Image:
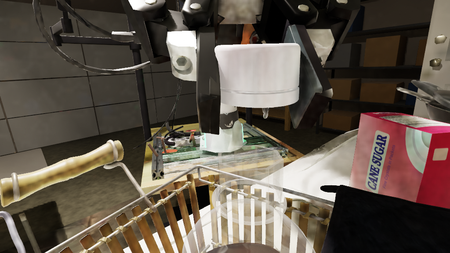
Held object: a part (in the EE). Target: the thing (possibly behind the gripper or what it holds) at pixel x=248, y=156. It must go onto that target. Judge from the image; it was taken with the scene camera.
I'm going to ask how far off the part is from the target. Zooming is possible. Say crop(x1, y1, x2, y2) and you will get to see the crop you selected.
crop(160, 20, 340, 200)
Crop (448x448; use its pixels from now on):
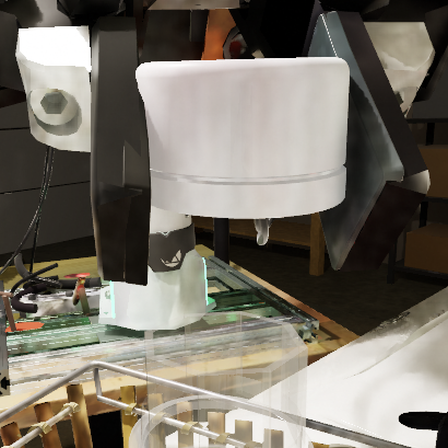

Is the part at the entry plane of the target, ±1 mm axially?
No

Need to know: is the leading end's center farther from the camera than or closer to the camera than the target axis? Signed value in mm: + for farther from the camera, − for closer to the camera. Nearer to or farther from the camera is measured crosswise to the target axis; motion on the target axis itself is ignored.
3.9

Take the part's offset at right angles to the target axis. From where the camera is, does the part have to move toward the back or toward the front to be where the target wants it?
front
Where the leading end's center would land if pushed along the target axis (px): x=238, y=330

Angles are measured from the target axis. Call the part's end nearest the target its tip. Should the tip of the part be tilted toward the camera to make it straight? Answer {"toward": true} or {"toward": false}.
{"toward": true}

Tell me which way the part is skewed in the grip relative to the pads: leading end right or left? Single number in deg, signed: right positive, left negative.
1.2
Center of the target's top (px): x=221, y=339
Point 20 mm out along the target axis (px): x=219, y=215
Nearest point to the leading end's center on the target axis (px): x=218, y=197
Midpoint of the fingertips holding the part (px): x=252, y=247

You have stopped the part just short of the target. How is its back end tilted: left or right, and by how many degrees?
Right, 1.5°
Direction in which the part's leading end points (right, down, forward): [0.03, 0.94, 0.34]
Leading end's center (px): x=237, y=193
